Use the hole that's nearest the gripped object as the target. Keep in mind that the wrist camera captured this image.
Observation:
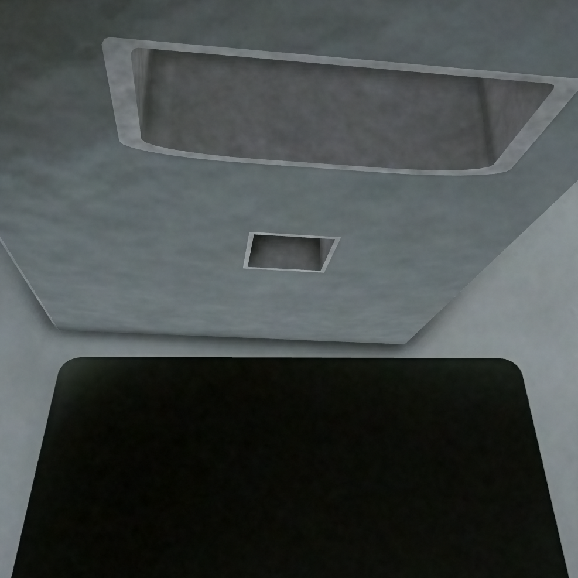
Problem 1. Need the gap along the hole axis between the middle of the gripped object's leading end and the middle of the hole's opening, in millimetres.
28.4 mm
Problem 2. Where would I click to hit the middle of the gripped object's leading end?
(288, 392)
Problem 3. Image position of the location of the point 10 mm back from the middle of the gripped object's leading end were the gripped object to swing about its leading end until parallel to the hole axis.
(288, 505)
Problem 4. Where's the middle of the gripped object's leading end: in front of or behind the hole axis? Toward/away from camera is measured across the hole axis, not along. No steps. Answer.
Behind
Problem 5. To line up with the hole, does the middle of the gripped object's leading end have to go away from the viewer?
No
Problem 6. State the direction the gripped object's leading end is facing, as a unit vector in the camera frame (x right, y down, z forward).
[0.01, -0.83, 0.56]
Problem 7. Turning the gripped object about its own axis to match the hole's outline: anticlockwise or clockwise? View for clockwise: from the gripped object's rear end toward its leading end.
Clockwise
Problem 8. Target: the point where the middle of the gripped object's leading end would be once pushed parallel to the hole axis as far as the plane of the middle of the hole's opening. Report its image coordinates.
(288, 134)
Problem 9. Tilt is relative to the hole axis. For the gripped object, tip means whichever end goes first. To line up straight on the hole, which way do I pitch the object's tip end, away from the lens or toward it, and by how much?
Toward the lens, 13°
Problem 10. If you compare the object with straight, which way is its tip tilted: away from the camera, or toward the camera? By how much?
Away from the camera, 13 degrees
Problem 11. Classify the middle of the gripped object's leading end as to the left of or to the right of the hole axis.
Left
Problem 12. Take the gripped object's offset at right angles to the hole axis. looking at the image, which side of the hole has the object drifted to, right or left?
left
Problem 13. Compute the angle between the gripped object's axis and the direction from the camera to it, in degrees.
64°
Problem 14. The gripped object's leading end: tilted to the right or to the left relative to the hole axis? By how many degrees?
0°
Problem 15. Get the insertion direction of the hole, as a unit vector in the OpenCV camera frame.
[0.01, -0.93, 0.36]
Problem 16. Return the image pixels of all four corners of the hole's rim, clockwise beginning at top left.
(129, 46), (557, 84), (485, 175), (142, 150)
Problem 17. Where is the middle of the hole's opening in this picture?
(333, 120)
